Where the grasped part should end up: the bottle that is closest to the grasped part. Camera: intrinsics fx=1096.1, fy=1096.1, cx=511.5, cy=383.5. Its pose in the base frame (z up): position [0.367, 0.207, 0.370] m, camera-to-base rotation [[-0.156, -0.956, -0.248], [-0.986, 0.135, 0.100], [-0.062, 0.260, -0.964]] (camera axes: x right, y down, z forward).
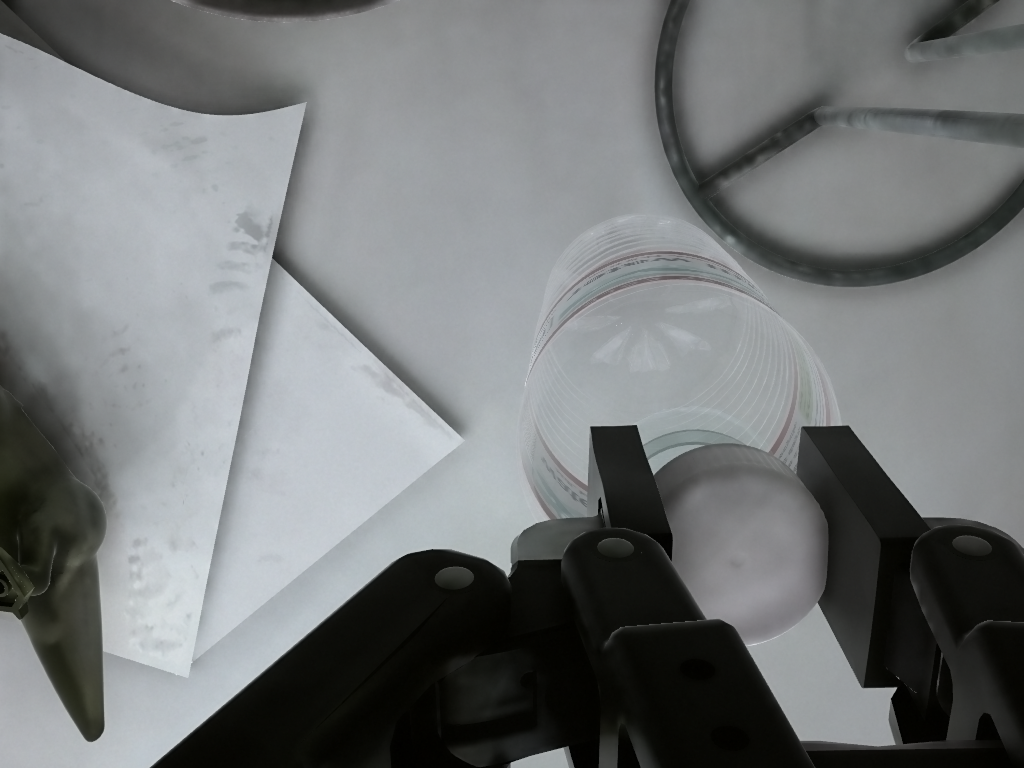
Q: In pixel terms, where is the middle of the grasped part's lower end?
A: (722, 533)

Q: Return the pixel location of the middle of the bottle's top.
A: (693, 515)

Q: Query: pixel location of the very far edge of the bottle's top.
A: (716, 592)

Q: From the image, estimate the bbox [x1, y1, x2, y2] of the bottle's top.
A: [606, 432, 780, 594]

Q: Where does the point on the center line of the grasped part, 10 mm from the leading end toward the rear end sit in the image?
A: (736, 557)

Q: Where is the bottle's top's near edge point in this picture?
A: (670, 434)

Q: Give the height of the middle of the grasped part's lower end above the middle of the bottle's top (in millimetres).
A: 14.5

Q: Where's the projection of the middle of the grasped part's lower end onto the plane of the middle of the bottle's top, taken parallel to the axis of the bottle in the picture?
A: (711, 497)

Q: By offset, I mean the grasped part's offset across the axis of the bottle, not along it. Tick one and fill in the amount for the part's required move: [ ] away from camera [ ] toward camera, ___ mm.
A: Away from camera, 2.1 mm

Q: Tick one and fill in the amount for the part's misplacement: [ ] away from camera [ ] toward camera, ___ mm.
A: Toward camera, 2.1 mm

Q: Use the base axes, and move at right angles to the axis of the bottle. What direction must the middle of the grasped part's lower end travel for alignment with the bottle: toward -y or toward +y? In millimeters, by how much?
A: 3.2 mm +y

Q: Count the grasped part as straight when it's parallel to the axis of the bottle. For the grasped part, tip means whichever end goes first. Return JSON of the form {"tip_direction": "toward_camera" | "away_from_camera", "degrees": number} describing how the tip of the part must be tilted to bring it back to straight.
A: {"tip_direction": "toward_camera", "degrees": 2}

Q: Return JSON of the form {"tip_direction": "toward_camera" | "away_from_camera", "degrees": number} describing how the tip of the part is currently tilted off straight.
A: {"tip_direction": "away_from_camera", "degrees": 2}

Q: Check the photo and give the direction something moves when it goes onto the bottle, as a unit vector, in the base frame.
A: [0.00, 0.00, -1.00]

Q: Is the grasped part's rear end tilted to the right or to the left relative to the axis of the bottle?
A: Right

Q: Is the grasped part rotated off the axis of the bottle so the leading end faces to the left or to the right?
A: Left

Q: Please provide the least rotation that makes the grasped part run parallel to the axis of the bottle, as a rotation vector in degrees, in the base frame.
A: [-4, -3, 0]
